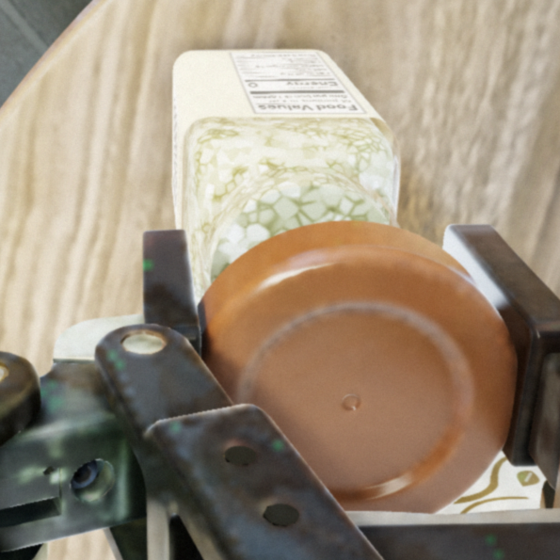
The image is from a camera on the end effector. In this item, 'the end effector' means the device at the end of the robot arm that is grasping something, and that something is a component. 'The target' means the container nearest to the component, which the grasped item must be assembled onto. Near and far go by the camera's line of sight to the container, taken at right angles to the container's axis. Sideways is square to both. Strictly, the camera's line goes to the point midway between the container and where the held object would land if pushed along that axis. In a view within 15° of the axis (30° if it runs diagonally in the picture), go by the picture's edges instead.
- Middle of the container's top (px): (306, 278)
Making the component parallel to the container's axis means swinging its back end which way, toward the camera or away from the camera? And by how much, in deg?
Away, 0.9°
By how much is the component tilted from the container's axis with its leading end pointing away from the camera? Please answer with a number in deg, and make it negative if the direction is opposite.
0.9
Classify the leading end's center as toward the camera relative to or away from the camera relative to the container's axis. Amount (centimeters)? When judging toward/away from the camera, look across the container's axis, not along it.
Toward, 0.22 cm
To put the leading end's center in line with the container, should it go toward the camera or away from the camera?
Away
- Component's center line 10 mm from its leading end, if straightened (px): (350, 399)
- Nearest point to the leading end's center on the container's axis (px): (344, 375)
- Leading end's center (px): (337, 363)
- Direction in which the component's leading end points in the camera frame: [0.03, -0.34, 0.94]
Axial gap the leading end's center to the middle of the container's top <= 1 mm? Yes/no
No
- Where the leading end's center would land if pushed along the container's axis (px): (300, 268)
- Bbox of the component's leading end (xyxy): [182, 219, 495, 494]
